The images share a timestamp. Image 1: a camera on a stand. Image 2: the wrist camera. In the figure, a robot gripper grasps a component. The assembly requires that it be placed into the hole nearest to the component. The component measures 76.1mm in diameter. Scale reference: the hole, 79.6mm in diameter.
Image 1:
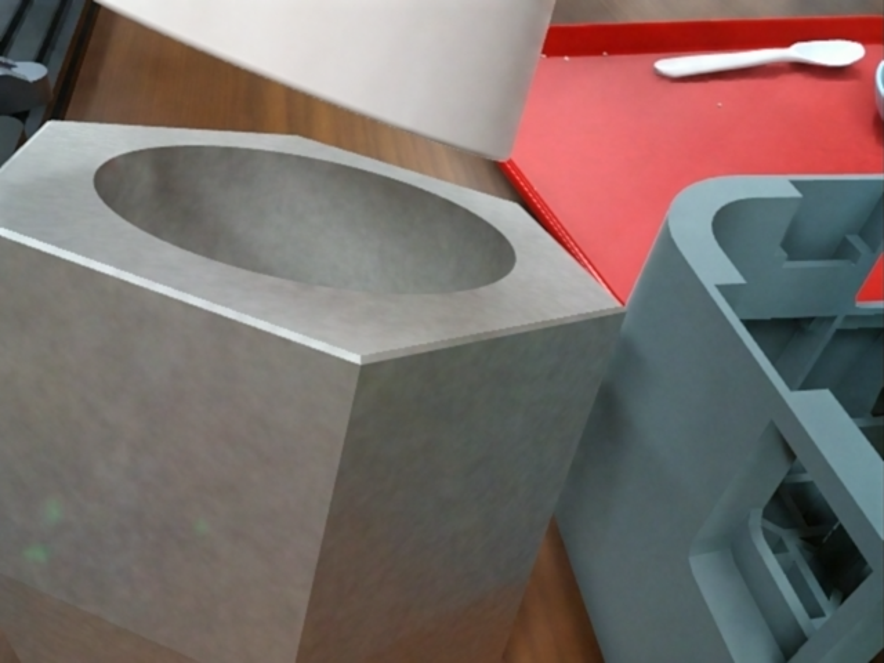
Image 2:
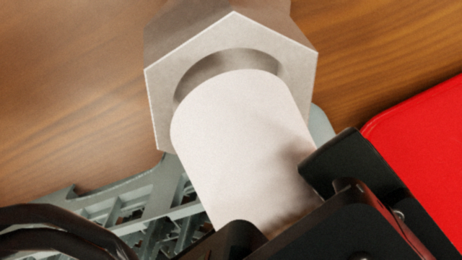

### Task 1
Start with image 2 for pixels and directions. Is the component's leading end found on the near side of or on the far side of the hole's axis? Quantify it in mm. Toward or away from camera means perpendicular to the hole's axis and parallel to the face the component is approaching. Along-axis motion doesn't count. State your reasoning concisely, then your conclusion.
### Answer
Image 2: leading end at (232,121), hole at (234,103)
Image 1: leading end at (309,79), hole at (318,207)
Let g be the gap along the axis, d the offset away from image 2's camera, and s the offset to the right in image 2
s ≈ -4.2 mm
In image 2 it looks 9.8 mm out along the axis: 0.59 g + 0.81 d + 0.01 s = 9.8
In image 1 it looks 21.6 mm out along the axis: 0.96 g - 0.04 d + 0.28 s = 21.6
Solving: g = 23.5 mm, d = -5.0 mm
Final answer: 5.0 mm to the near side
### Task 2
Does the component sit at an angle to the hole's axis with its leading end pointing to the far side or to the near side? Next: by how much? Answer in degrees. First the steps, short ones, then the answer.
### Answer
Leading end at (232,121)
50 mm back along its center line: (264,186)
If it were straight, that would be at (251,181)
The difference has a component of 9.3 px to the far side
At about 1.34 px/mm, that's 9.3 / 1.34 = 6.9 mm
Its rear end leans asin(6.9 / 50) = 8° that way, so its leading end points to the near side
Final answer: 8° to the near side
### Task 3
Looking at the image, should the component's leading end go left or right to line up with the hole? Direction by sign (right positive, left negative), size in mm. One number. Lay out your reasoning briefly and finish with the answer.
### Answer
Leading end at (232,121), hole at (234,103)
Gap along the axis ≈ 23.6 mm
Pushed straight in, it lands at (226,100)
Its miss has a component of 6.6 px left
Scale that way ≈ 1.54 px/mm
Offset = 6.6 / 1.54 = 4.3 mm
Final answer: +4.3
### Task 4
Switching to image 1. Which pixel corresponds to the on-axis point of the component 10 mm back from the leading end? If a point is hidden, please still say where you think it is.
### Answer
(328,23)
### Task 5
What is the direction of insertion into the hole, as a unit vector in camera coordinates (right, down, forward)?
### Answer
[-0.23, 0.89, 0.40]
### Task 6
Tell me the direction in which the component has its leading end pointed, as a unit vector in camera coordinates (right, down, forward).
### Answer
[-0.37, 0.88, 0.28]
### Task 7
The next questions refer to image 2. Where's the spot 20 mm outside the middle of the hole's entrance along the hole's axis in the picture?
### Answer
(240,122)
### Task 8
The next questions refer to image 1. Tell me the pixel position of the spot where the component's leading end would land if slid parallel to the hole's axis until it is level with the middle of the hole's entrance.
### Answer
(288,206)
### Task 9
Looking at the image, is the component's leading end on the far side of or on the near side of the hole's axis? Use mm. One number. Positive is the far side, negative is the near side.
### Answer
-3.5
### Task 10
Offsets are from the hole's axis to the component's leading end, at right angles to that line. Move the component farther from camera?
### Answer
Yes
